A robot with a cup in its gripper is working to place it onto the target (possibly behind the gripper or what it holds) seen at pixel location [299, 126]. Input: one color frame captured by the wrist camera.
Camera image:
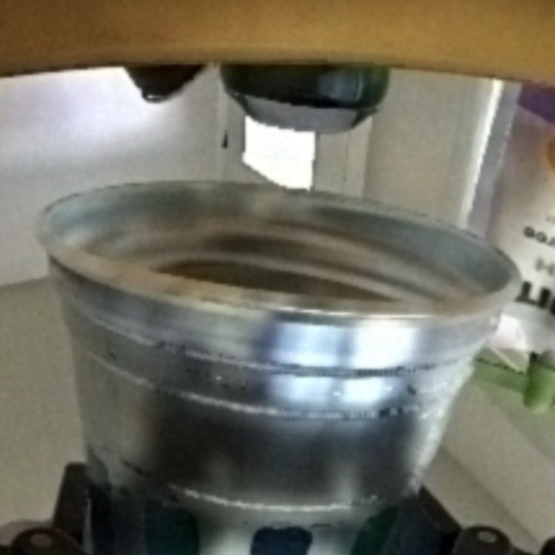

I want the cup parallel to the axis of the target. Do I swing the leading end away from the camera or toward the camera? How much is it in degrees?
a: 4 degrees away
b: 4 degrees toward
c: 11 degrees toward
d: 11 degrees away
c
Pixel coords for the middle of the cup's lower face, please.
(281,219)
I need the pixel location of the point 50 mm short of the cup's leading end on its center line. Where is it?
(254,437)
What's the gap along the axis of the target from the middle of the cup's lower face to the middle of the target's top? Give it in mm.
19.3 mm
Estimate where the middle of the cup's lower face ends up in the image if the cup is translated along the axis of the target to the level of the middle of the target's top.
(289,125)
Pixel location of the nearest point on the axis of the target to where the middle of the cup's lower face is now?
(291,220)
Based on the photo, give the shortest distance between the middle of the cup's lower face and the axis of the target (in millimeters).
1.9 mm
